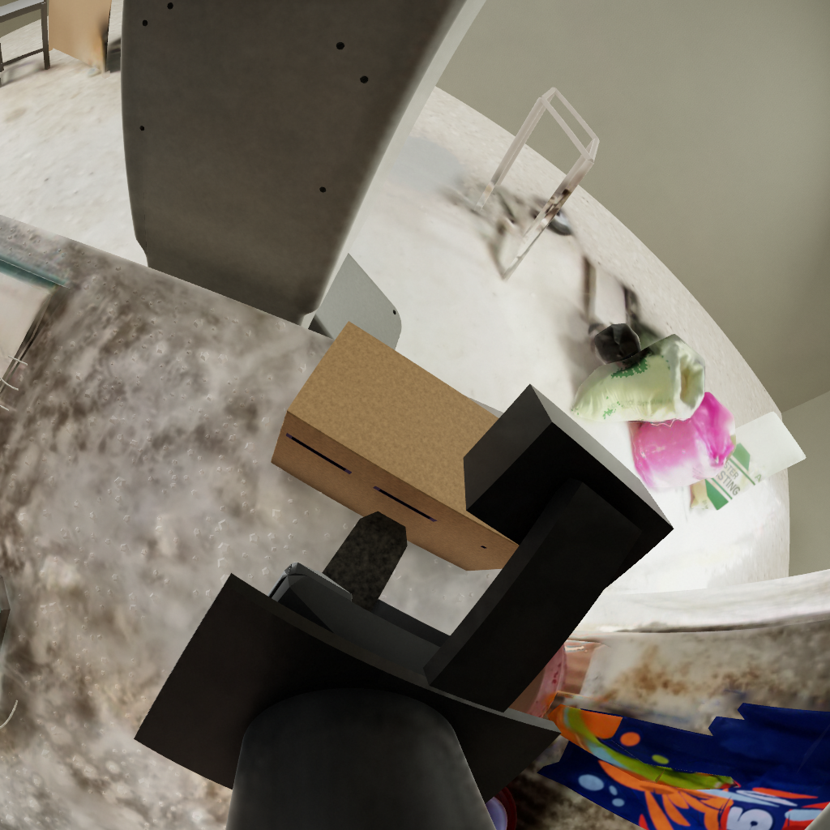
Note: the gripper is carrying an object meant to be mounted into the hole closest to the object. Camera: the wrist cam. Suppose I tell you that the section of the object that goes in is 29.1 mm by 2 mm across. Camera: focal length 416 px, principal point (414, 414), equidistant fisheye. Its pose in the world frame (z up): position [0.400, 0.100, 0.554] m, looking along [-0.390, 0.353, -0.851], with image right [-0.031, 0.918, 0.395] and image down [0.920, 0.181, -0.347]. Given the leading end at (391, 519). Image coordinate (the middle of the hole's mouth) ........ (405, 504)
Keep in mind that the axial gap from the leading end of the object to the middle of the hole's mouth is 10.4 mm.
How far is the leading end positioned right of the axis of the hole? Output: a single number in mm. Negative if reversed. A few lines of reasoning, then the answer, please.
Leading end at (391, 519), hole at (405, 504)
Gap along the axis ≈ 10.4 mm
Pushed straight in, it lands at (399, 501)
Its miss has a component of 6.4 px left
Scale that way ≈ 1.97 px/mm
Offset = 6.4 / 1.97 = 3.2 mm
=> -3.2
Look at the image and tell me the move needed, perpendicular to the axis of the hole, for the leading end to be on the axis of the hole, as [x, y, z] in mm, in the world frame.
[1.3, 3.0, 0.4]
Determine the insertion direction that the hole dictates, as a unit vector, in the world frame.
[-0.92, 0.39, 0.00]
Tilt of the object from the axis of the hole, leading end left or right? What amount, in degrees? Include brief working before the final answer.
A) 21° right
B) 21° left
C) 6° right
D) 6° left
Leading end at (391, 519)
30 mm back along its center line: (360, 569)
If it were straight, that would be at (366, 573)
The difference has a component of 7.0 px left
At about 2.09 px/mm, that's 7.0 / 2.09 = 3.3 mm
Its tail end leans asin(3.3 / 30) = 6° that way, so its leading end points right
=> C
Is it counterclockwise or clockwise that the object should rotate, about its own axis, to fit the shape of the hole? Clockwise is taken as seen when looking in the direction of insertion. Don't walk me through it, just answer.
clockwise
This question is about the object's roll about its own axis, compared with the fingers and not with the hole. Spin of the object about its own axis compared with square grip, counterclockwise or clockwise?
counterclockwise
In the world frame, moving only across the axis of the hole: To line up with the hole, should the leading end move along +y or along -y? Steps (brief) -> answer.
Move right ≈ 3.2 mm, along [0.37, 0.89, 0.27]
Move farther from the camera ≈ 0.5 mm, along [0.10, 0.25, -0.96]
y: 3.2 × 0.89 + 0.5 × 0.25 = 3.0 mm
=> +y
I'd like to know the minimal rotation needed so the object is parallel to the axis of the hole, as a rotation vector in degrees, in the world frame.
[-1, -2, 6]
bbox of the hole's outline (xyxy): [378, 489, 432, 519]
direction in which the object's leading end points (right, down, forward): [0.48, -0.73, 0.48]
